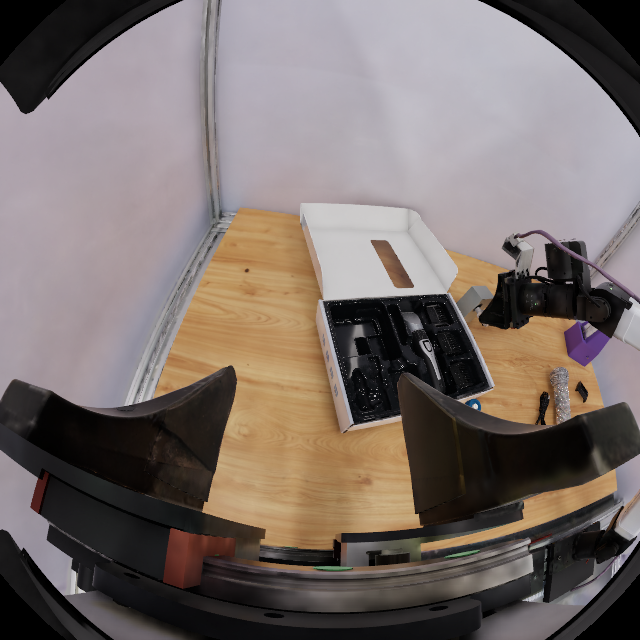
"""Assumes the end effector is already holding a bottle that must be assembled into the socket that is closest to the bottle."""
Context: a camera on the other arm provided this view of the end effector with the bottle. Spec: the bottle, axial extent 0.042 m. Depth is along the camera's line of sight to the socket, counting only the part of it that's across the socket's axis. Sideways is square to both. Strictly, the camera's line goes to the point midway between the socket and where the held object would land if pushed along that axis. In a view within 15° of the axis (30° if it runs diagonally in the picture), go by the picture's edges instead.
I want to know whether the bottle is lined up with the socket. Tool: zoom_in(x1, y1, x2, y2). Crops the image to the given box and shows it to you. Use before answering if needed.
zoom_in(420, 250, 520, 350)
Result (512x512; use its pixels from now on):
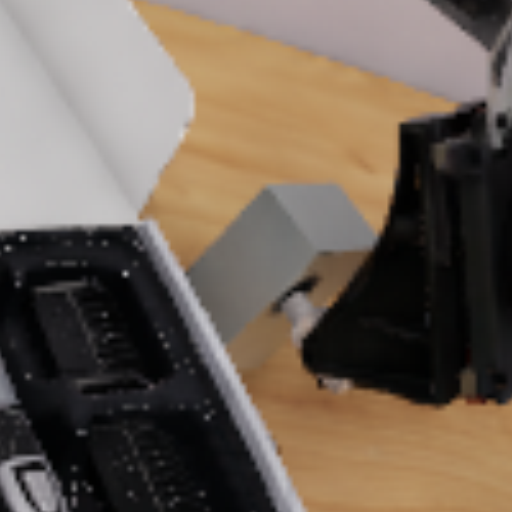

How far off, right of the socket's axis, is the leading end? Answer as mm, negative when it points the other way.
-3

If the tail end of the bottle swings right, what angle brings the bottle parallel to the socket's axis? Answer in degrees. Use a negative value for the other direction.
-3

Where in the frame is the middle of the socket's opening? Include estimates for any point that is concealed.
(295, 294)

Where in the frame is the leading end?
(291, 300)

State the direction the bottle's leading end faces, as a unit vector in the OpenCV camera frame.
[-0.41, -0.76, 0.50]

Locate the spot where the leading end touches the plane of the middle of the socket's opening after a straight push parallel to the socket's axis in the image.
(290, 299)

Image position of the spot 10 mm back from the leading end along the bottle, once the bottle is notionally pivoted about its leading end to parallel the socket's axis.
(304, 319)
